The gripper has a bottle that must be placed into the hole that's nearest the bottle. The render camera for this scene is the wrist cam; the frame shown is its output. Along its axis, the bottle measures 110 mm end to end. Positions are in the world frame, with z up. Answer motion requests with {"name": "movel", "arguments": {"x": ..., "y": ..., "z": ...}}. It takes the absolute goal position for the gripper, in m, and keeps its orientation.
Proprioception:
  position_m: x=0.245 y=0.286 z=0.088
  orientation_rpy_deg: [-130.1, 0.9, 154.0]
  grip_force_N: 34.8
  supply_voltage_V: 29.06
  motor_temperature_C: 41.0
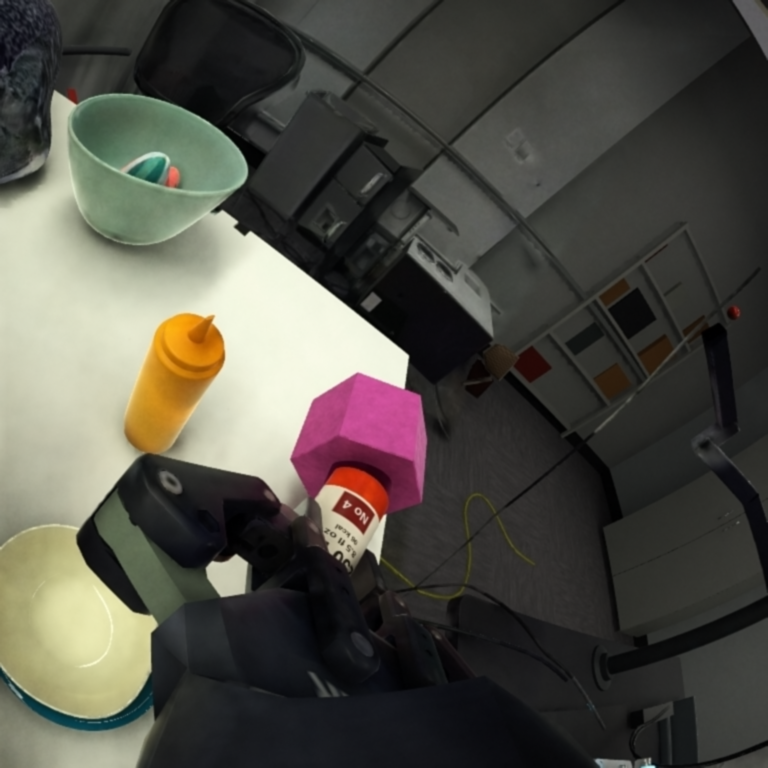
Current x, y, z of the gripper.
x=0.245 y=0.286 z=0.088
